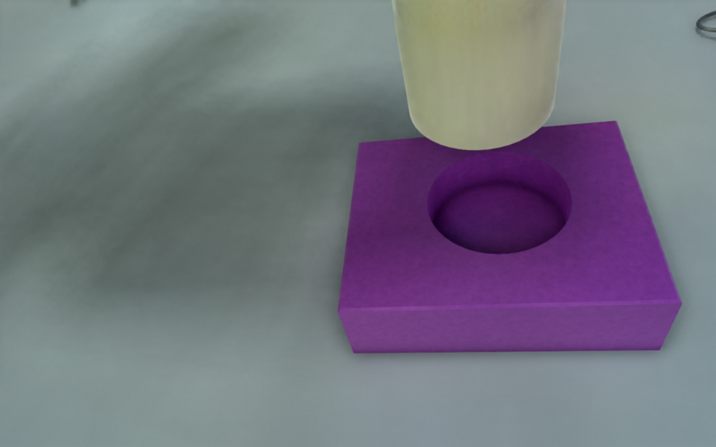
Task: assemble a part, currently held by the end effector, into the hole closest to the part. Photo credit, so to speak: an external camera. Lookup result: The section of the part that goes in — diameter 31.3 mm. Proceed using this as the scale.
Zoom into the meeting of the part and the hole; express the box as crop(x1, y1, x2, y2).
crop(326, 0, 716, 390)
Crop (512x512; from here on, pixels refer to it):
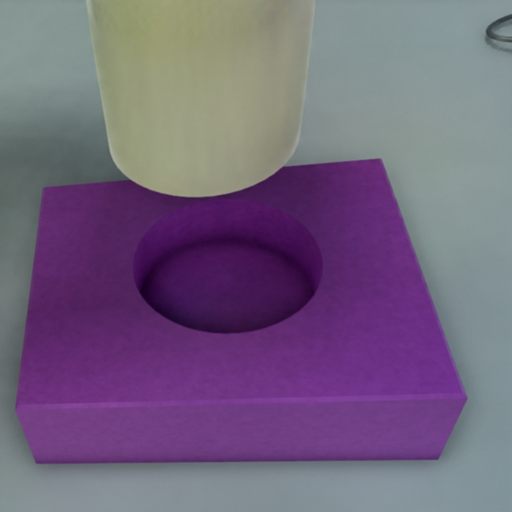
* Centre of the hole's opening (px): [224, 260]
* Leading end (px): [201, 146]
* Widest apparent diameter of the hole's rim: 190 px
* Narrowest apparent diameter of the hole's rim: 134 px
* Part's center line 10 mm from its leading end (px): [200, 95]
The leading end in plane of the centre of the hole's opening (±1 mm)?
No
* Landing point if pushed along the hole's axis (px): [203, 246]
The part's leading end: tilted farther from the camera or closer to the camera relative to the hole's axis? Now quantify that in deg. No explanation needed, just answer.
0°
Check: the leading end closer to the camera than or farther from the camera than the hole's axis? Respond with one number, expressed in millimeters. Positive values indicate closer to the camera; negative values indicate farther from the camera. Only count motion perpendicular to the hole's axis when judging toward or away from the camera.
-4
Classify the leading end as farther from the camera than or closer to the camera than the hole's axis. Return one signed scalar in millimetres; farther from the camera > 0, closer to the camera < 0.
+4
